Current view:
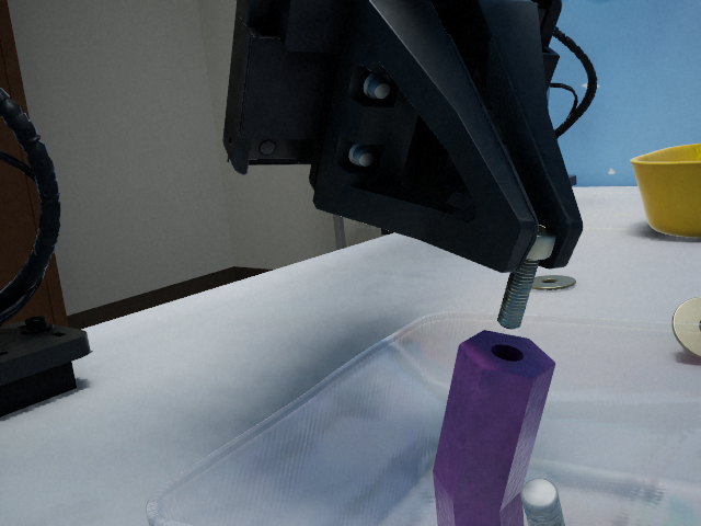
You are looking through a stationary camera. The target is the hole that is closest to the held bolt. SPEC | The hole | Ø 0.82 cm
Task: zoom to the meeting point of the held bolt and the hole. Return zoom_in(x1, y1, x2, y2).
zoom_in(420, 210, 580, 370)
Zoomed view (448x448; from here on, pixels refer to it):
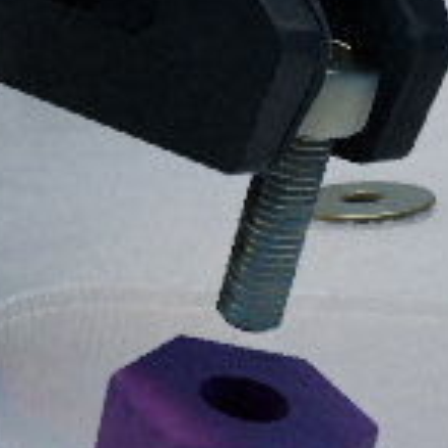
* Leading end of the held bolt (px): (247, 318)
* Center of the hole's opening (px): (244, 398)
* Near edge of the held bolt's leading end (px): (243, 335)
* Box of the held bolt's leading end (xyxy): [214, 300, 280, 337]
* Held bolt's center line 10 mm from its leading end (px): (274, 222)
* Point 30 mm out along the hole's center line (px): (316, 90)
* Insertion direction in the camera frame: [-0.12, 0.91, 0.39]
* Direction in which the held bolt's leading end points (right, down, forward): [-0.14, 0.88, 0.46]
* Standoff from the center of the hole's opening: 7.1 mm
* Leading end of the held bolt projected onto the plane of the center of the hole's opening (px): (231, 388)

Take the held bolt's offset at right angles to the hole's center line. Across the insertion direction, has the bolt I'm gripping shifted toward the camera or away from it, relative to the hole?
It has shifted away from the camera.

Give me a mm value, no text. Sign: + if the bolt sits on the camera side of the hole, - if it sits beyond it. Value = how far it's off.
-1.4

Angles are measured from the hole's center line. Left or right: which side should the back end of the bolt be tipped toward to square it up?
Left
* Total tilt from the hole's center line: 5°
